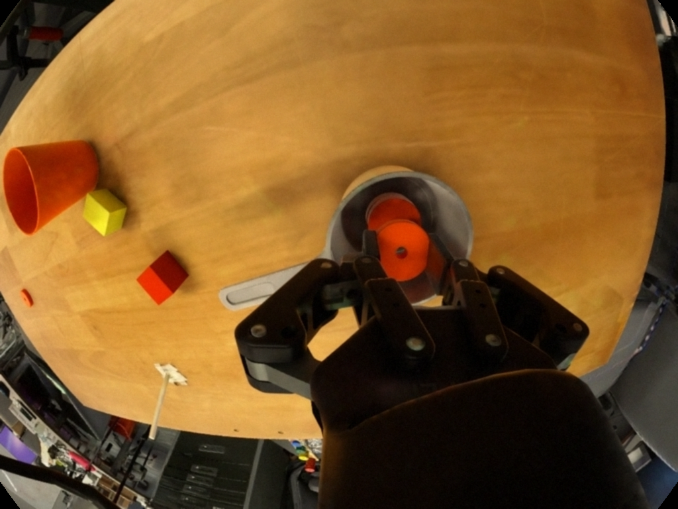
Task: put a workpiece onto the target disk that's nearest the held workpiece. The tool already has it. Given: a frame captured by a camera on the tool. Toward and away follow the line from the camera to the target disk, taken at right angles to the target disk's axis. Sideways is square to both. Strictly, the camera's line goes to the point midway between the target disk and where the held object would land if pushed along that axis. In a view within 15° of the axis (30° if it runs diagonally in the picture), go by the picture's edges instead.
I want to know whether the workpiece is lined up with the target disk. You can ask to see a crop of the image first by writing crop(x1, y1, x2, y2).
crop(320, 170, 450, 300)
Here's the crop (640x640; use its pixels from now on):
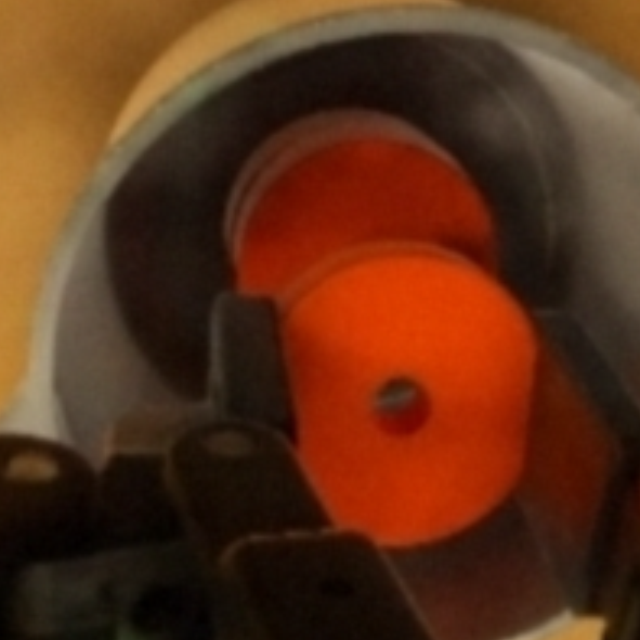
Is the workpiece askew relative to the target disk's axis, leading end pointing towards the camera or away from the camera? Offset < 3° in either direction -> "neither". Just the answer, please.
away
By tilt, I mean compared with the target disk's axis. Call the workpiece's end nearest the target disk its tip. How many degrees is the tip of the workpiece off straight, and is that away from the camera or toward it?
10°, away from the camera
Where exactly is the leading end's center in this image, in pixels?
x=389, y=382
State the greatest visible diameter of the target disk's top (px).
264 px
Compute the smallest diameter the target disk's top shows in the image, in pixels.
244 px
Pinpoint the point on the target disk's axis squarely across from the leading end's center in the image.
x=394, y=328
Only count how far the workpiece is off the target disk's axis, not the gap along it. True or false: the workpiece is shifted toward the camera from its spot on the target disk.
False
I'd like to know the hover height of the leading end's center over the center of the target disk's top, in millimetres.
20.6 mm
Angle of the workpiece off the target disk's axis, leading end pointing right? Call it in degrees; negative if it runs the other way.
-5
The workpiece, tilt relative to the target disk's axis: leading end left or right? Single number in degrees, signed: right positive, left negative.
-5
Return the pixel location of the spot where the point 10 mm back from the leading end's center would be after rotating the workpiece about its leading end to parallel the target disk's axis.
x=402, y=418
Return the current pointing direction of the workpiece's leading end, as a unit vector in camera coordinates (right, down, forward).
[0.02, -0.28, 0.96]
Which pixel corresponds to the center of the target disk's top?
x=370, y=269
